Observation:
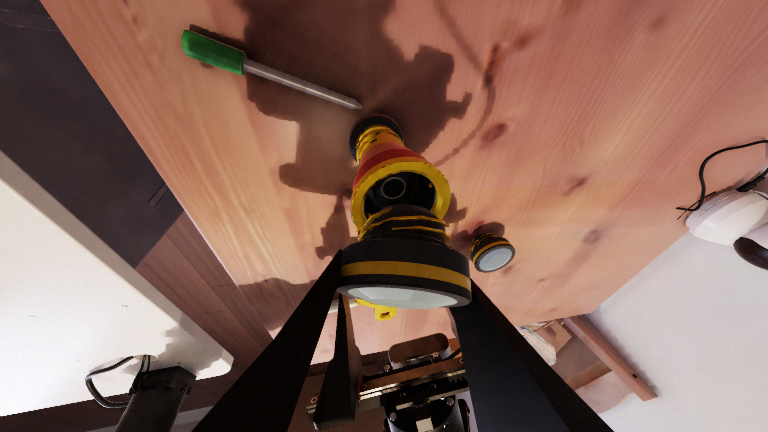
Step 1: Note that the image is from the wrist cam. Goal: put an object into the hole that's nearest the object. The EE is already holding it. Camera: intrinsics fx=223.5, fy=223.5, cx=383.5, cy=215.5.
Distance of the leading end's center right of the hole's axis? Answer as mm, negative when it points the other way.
-0.2

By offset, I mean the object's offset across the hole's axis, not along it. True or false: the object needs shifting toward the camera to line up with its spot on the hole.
False

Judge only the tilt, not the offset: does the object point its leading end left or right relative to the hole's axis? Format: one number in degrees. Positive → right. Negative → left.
+22

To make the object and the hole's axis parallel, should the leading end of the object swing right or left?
Left

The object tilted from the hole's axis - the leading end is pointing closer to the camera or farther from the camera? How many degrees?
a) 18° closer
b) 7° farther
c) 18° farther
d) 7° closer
a

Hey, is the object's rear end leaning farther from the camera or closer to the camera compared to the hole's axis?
Farther

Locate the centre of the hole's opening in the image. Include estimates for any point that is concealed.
(402, 208)

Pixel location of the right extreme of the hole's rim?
(441, 192)

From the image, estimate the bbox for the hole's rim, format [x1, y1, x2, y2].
[361, 171, 441, 237]

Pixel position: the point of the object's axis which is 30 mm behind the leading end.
(401, 285)

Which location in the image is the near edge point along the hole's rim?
(389, 174)

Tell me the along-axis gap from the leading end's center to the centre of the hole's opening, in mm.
15.4 mm

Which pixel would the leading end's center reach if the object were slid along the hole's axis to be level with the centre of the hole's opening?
(398, 200)
